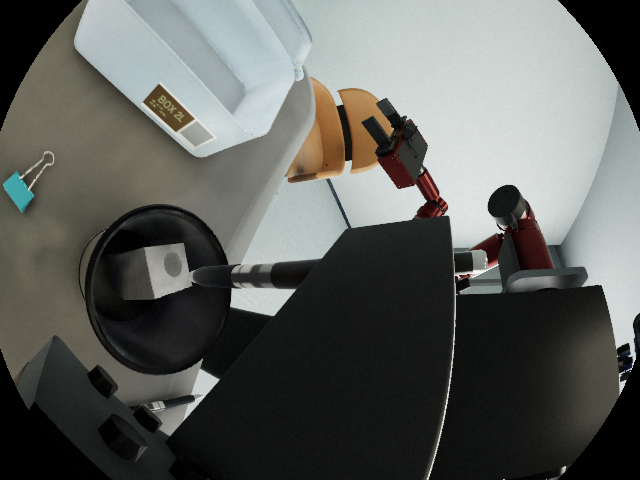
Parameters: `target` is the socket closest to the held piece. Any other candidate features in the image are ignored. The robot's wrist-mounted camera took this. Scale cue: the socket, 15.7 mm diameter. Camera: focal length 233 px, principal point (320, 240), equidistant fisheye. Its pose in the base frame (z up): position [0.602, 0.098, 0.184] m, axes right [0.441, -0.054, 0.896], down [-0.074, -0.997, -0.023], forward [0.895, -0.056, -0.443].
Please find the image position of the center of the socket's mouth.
(173, 264)
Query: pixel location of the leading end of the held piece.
(188, 276)
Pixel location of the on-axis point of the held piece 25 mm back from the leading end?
(208, 276)
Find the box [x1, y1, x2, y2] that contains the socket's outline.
[164, 252, 181, 277]
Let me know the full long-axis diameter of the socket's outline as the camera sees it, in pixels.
25
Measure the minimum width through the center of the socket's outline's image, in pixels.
18
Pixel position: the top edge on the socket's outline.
(171, 251)
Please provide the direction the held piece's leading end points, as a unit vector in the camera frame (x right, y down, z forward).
[-0.85, 0.12, 0.52]
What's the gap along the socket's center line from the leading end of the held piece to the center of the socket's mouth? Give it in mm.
10.3 mm
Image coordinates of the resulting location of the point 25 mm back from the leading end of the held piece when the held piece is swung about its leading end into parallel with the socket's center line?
(219, 272)
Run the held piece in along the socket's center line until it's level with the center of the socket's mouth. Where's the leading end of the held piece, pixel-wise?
(177, 277)
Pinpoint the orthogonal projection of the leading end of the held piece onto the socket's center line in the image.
(184, 262)
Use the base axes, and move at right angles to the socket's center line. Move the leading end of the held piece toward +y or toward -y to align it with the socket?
+y
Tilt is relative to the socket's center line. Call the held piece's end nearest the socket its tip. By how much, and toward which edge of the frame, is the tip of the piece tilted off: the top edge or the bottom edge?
2° toward the top edge
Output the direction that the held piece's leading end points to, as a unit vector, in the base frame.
[0.08, -0.10, -0.99]
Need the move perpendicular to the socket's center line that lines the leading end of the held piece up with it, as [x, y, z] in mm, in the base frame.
[-1.6, 8.5, -0.7]
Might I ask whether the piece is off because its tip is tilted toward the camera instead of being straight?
No
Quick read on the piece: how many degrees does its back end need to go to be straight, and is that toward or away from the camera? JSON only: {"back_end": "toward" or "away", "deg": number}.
{"back_end": "away", "deg": 20}
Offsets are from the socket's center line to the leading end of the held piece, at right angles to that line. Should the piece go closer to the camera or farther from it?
Closer
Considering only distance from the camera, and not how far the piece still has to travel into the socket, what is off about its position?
It is too far from the camera
